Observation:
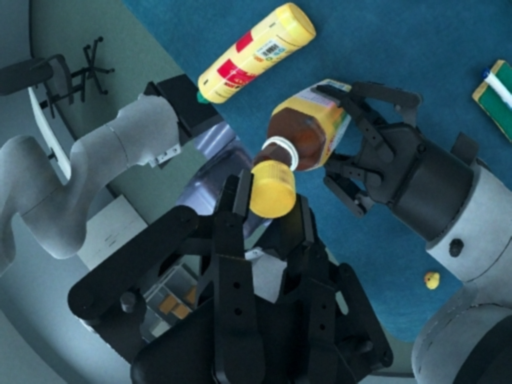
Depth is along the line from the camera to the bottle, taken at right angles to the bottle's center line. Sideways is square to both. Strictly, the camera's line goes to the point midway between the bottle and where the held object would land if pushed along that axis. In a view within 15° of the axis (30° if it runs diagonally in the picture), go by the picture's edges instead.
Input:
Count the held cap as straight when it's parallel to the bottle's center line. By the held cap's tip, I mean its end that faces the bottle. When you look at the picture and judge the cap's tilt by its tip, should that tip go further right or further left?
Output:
The tip should go further right.

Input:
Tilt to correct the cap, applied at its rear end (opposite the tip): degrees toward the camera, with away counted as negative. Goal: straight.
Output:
-16°

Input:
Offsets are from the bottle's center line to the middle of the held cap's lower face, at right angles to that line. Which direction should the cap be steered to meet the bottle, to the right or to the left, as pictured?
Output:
It should be steered to the left.

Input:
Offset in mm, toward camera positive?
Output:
6.6 mm
